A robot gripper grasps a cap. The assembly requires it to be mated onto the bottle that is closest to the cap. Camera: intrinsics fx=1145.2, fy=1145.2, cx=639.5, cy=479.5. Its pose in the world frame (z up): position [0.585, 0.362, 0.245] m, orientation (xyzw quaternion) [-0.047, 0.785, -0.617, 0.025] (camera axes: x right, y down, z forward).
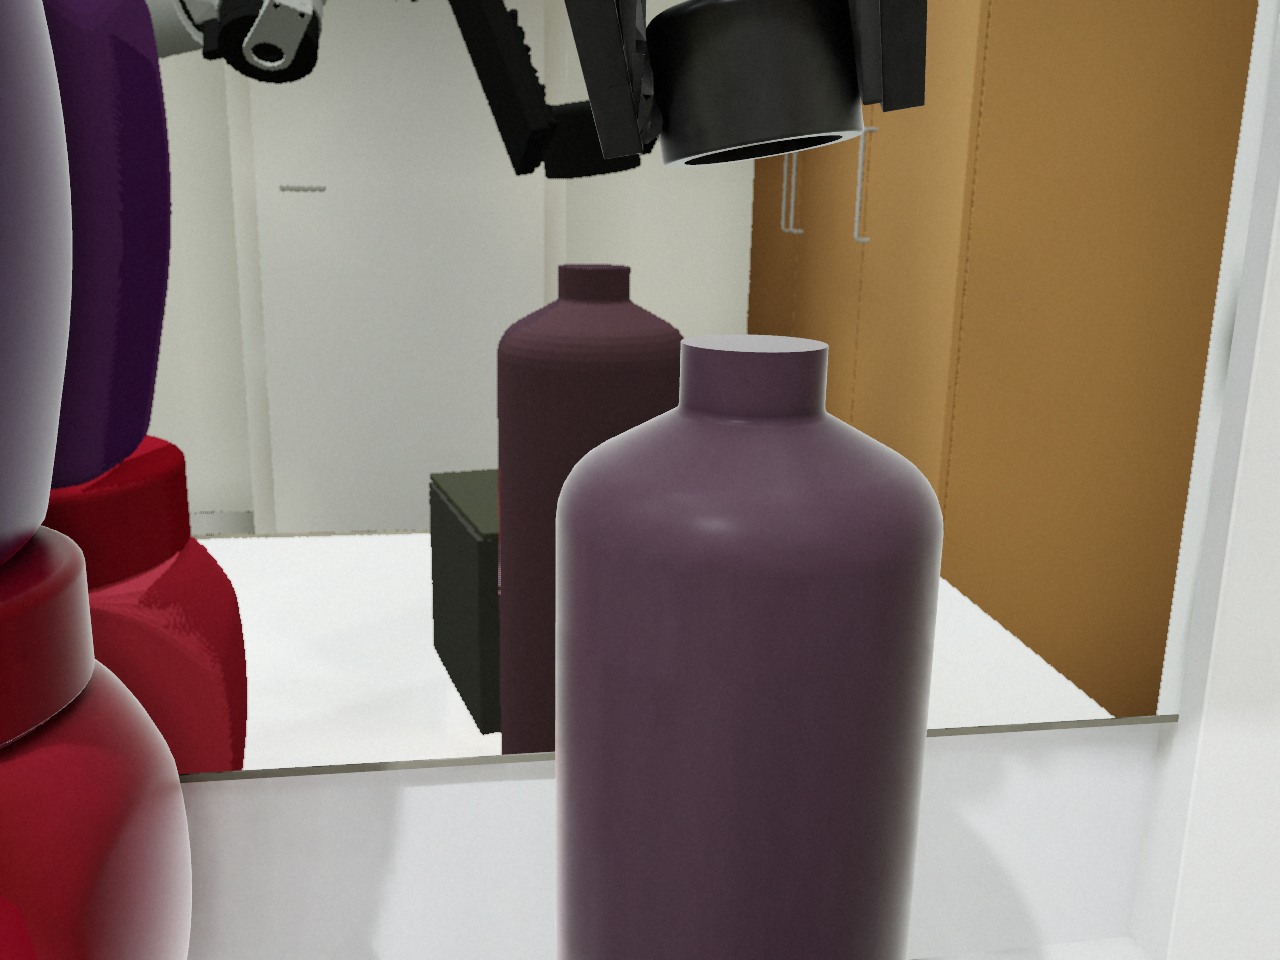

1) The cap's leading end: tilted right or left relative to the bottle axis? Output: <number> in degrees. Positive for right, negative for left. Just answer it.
10
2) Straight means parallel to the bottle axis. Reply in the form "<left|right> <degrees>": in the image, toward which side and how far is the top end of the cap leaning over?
left 10
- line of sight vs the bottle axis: 83°
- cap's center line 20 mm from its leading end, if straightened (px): [768, 24]
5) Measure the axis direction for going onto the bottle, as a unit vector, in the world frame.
[0.00, 0.00, -1.00]
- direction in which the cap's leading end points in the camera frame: [0.15, 0.97, 0.18]
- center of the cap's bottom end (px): [762, 150]
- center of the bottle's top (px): [754, 342]
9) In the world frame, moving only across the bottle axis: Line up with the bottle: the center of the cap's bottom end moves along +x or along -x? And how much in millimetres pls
0 mm
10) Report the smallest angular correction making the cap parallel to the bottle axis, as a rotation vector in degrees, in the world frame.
[-2, -10, 0]
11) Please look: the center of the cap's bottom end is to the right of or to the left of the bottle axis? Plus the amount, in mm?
0 mm
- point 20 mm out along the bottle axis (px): [759, 227]
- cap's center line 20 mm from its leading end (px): [746, 27]
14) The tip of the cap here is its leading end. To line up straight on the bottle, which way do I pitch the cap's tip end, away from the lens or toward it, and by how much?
Away from the lens, 2°
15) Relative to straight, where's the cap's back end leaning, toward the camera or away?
It's leaning away from the camera.
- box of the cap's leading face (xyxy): [663, 130, 864, 168]
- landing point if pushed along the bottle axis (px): [754, 343]
